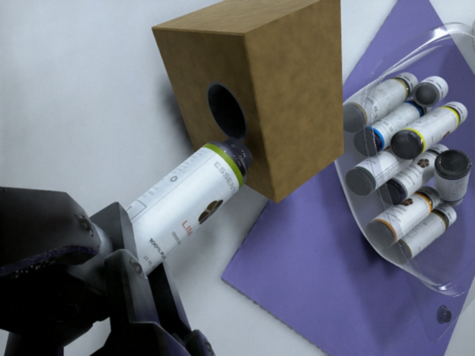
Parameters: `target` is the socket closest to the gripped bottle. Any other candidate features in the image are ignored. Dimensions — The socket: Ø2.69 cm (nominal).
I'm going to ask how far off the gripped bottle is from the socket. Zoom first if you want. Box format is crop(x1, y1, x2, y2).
crop(90, 50, 380, 340)
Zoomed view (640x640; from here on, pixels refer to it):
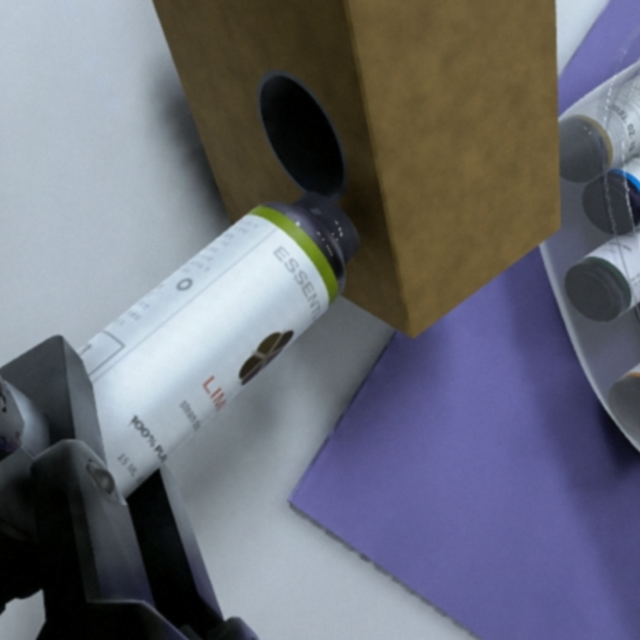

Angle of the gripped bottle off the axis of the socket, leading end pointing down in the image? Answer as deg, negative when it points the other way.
-8

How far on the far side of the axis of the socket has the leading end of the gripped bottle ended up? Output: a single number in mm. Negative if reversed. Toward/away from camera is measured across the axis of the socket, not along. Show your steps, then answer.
Leading end at [330, 224], socket at [300, 139]
Gap along the axis ≈ 6.0 mm
Pushed straight in, it lands at [352, 210]
Its miss has a component of 10.5 px toward the camera
Scale that way ≈ 2.33 px/mm
Offset = 10.5 / 2.33 = 4.5 mm
Final answer: -4.5

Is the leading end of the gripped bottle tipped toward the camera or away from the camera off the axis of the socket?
Away
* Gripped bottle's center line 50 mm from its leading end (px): [131, 397]
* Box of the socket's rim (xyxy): [260, 75, 343, 198]
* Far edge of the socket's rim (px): [277, 156]
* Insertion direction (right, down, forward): [0.77, -0.51, 0.40]
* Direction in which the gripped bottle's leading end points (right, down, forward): [0.68, -0.62, 0.40]
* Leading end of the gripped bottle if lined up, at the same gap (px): [276, 151]
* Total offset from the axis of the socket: 18.3 mm
